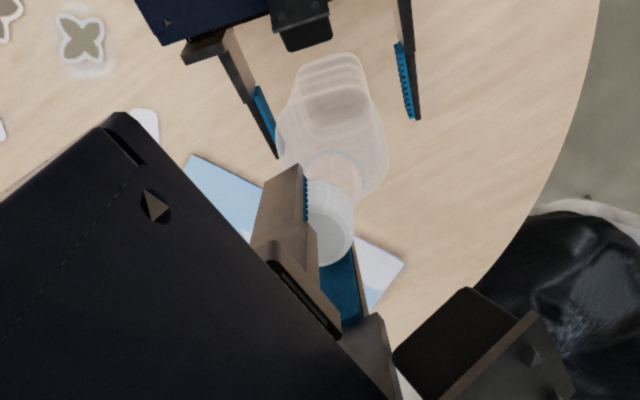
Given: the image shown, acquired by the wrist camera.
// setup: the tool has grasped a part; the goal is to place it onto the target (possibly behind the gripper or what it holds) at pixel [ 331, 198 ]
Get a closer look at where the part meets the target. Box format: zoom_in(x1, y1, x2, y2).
zoom_in(240, 110, 410, 280)
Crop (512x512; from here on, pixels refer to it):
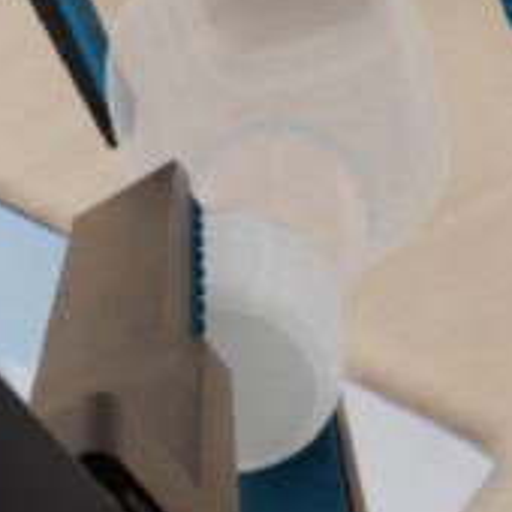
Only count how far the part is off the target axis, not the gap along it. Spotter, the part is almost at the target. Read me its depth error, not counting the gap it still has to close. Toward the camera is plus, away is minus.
-3 mm
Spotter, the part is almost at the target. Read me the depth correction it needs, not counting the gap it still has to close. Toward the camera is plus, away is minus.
+3 mm
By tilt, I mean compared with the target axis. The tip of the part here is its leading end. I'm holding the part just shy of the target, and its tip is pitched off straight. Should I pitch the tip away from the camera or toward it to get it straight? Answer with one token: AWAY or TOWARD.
AWAY
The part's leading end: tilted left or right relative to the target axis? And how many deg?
Right, 0.7°
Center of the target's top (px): (274, 267)
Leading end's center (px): (226, 294)
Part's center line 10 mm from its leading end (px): (222, 335)
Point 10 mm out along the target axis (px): (274, 301)
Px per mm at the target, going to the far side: 6.0
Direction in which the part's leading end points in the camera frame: [0.05, -0.55, 0.83]
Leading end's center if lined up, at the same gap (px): (274, 281)
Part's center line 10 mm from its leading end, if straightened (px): (223, 330)
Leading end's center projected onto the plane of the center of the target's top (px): (227, 280)
